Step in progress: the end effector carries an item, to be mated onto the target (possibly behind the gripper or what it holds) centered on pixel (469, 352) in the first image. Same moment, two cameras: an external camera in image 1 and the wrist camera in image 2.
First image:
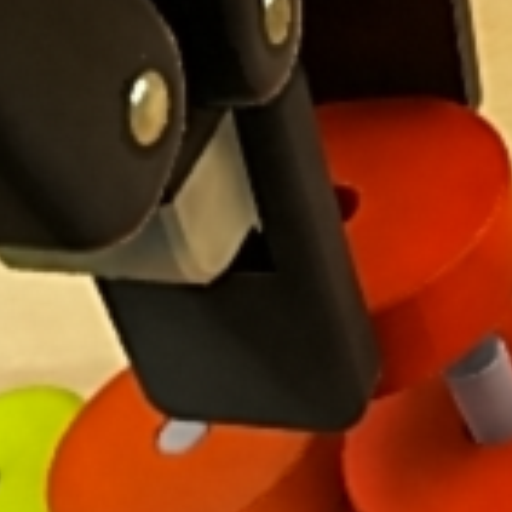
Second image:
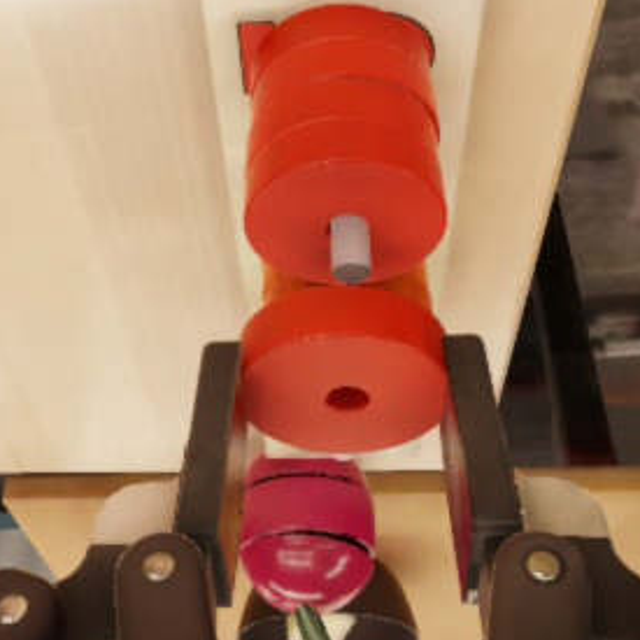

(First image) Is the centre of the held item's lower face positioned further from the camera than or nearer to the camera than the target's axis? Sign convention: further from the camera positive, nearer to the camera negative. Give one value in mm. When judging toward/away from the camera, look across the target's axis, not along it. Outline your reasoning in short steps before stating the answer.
The first image: leading end at x=354, y=282, target at x=469, y=352
The second image: leading end at x=342, y=349, target at x=351, y=274
Let g be the gap along the axis, d the offset away from the first image's camera, and s the offset to the right in the first image
s ≈ -7.3 mm
In the first image it looks 11.3 mm out along the axis: 0.77 g + 0.64 d + 0.02 s = 11.3
In the second image it looks -2.1 mm across the axis (right is positive): -0.86 d - 0.52 s = -2.1
Solving: g = 9.2 mm, d = 6.9 mm
Final answer: 6.9
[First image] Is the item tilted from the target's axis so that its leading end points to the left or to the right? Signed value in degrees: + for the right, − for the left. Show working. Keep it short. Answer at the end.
Leading end at x=354, y=282
10 mm back along its center line: x=324, y=205
If it were straight, that would be at x=316, y=207
The difference has a component of 7.5 px to the right
At about 10.29 px/mm, that's 7.5 / 10.29 = 0.7 mm
Its tail end leans asin(0.7 / 10) = 4° that way, so its leading end points to the left
Final answer: -4
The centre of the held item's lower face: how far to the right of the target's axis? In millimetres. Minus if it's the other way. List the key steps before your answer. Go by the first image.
Leading end at x=354, y=282, target at x=469, y=352
Gap along the axis ≈ 9.2 mm
Pushed straight on, it lands at x=387, y=345
Its miss has a component of 70.6 px to the left
Scale that way ≈ 9.7 px/mm
Offset = 70.6 / 9.7 = 7.3 mm
Final answer: -7.3
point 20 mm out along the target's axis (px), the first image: x=399, y=202
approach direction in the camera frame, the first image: [0.38, 0.70, 0.60]
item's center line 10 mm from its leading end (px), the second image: x=343, y=398
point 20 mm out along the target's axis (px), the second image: x=356, y=376
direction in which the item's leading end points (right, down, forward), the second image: [0.04, -0.72, 0.70]
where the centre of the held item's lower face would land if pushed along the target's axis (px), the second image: x=341, y=305
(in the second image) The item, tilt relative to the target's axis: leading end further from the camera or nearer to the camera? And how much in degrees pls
further, 4 degrees
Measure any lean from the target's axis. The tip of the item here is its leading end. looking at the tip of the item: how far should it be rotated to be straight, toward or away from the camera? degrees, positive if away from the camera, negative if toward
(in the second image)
-4°
